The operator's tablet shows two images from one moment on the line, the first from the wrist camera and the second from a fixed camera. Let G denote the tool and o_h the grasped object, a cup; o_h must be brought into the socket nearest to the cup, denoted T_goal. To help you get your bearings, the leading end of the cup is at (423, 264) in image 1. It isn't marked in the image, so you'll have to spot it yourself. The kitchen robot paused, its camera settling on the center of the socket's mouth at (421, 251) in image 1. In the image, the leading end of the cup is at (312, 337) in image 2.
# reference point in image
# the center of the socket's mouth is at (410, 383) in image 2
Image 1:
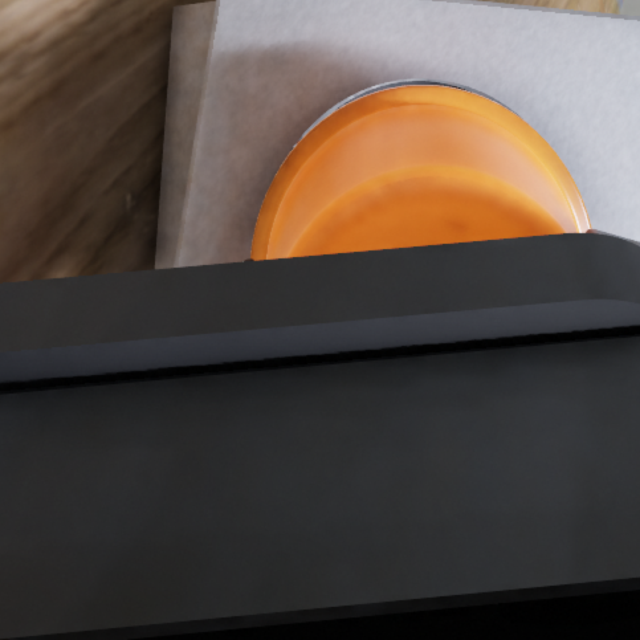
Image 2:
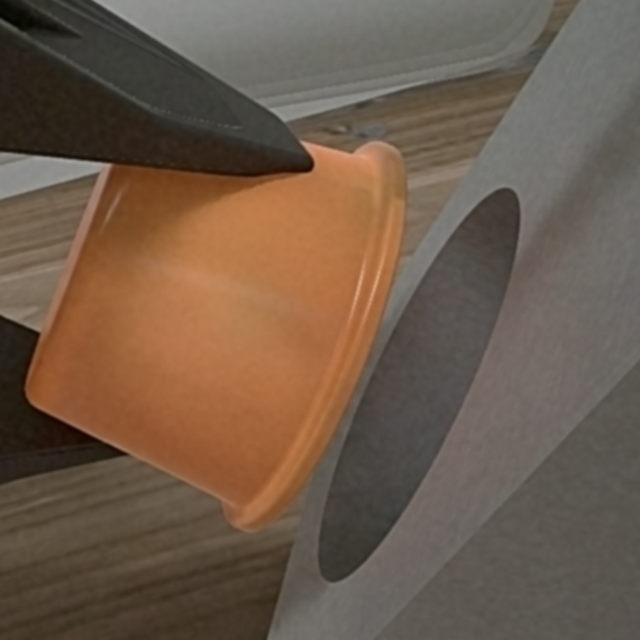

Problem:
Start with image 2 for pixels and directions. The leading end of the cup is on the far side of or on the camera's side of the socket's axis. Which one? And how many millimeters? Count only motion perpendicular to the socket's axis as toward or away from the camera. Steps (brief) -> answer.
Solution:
Leading end at (312, 337), socket at (410, 383)
Gap along the axis ≈ 16.4 mm
Pushed straight in, it lands at (410, 381)
Its miss has a component of 0.4 px away from the camera
Scale that way ≈ 1.41 px/mm
Offset = 0.4 / 1.41 = 0.3 mm
Answer: far side, 0.3 mm
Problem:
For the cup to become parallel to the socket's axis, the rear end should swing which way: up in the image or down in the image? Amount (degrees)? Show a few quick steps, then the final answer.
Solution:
Leading end at (312, 337)
30 mm back along its center line: (129, 269)
If it were straight, that would be at (134, 256)
The difference has a component of 13.2 px down in the image
At about 6.57 px/mm, that's 13.2 / 6.57 = 2.0 mm
Its rear end leans asin(2.0 / 30) = 4° that way, so its leading end points up in the image
Answer: up, 4°
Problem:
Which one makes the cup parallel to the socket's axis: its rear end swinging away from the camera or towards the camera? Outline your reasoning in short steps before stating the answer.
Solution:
If it were straight, the cup would be seen about 83° from end-on
It's seen about 76° from end-on
Its rear end leans 83 - 76 = 7° towards the camera, so its leading end points away from the camera
Answer: away
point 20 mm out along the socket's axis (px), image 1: (424, 269)
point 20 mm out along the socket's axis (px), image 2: (291, 329)
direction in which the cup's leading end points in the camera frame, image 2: [0.93, 0.34, 0.10]
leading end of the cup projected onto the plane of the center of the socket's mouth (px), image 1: (421, 249)
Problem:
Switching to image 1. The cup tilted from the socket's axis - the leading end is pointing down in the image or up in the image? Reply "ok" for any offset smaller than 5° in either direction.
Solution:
up
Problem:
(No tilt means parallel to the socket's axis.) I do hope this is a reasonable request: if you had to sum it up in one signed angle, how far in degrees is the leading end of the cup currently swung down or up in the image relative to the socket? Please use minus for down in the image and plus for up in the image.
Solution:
+8°
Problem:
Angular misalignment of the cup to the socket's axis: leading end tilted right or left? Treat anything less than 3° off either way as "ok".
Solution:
ok
